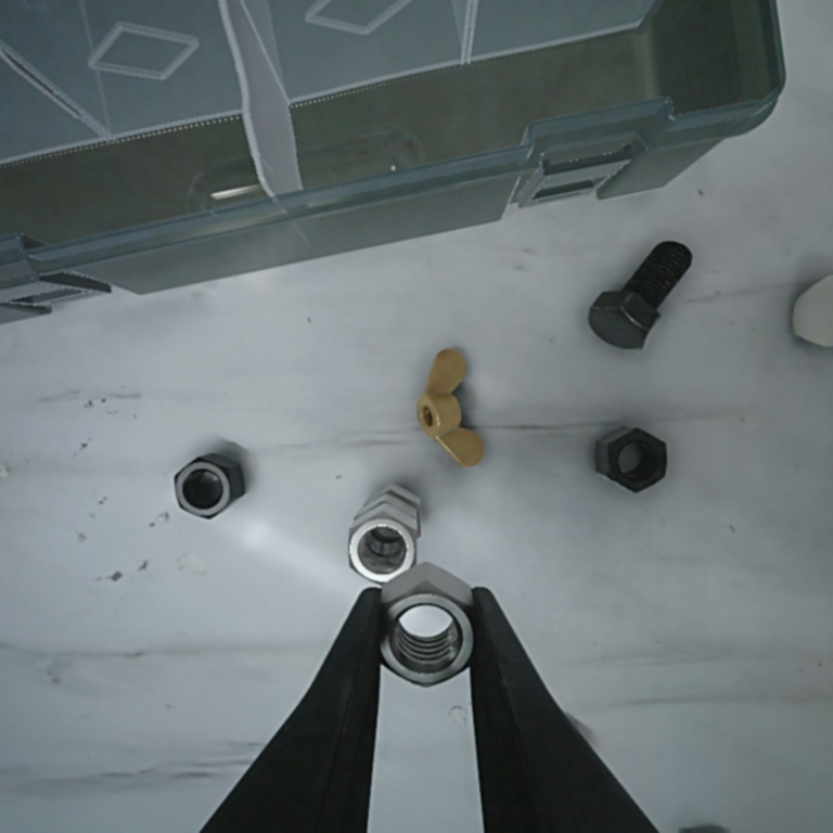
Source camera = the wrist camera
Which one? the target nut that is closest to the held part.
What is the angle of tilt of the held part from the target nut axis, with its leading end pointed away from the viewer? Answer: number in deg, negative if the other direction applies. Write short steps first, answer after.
If it were straight, the held part would be seen about 30° from end-on
It's seen about 32° from end-on
Its tail end leans 32 - 30 = 2° away from the viewer, so its leading end points toward the viewer
So: -2
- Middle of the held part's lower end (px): [426, 607]
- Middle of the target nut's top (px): [381, 550]
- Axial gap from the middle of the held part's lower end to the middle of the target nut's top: 30.8 mm
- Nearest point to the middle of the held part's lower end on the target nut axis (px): [368, 598]
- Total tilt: 2 deg
